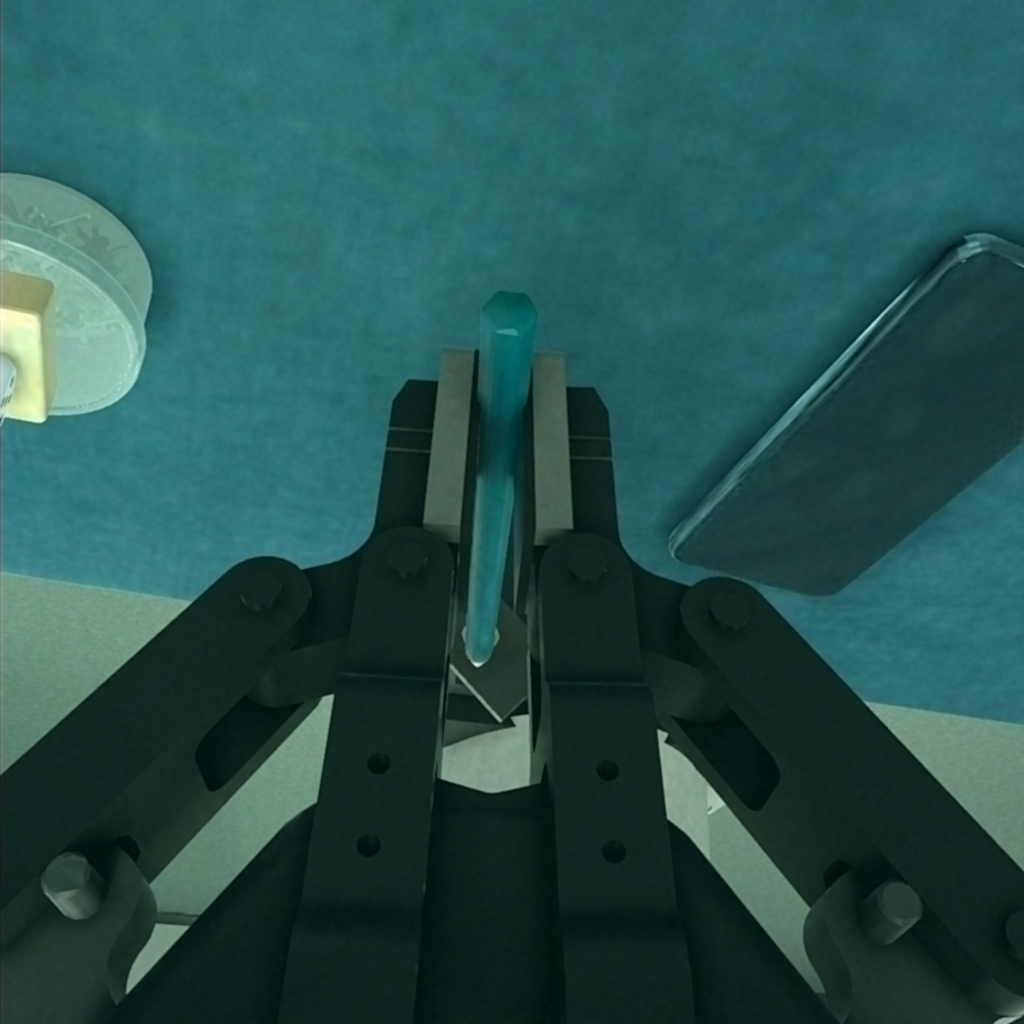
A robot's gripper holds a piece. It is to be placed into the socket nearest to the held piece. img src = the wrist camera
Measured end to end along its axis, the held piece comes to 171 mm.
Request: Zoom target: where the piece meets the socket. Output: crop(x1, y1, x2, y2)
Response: crop(410, 570, 590, 750)
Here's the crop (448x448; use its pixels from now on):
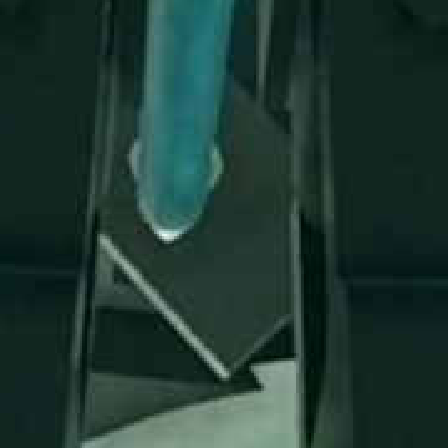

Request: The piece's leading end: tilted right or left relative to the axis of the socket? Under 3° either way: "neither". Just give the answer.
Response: neither

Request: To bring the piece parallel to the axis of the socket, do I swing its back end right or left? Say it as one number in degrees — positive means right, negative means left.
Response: -1

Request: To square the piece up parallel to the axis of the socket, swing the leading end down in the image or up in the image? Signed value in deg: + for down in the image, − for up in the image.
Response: -11

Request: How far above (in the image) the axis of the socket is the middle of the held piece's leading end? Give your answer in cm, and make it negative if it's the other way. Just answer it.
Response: -0.90

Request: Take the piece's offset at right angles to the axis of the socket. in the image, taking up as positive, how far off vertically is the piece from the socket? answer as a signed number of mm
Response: -9.0 mm
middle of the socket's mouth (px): [175, 162]
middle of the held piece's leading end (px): [167, 239]
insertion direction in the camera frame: [-0.03, 0.22, 0.98]
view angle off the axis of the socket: 6°
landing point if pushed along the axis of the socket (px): [167, 241]
